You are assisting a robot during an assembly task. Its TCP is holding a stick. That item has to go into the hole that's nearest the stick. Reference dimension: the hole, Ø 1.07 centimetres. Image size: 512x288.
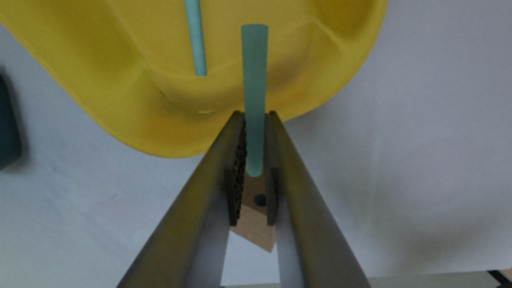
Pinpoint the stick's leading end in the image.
(254, 172)
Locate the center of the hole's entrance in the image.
(262, 200)
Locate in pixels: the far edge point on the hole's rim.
(262, 194)
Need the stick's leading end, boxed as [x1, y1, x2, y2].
[247, 167, 262, 177]
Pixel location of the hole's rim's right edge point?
(269, 200)
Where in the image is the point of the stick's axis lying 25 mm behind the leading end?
(254, 136)
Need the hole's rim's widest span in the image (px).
14
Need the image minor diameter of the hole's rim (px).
11
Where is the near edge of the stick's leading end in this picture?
(254, 177)
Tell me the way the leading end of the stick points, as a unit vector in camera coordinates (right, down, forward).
[0.00, 0.87, 0.49]
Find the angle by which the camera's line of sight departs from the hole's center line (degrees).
43
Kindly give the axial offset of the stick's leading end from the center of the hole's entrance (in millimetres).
31.6
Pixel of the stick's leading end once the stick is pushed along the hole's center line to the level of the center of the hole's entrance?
(254, 208)
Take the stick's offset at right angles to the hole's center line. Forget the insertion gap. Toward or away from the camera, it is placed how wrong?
Too much toward the camera
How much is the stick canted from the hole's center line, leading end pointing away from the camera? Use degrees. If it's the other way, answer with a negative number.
2
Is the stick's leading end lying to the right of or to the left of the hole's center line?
left
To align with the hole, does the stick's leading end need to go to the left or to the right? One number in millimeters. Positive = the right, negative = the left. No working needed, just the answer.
5.7
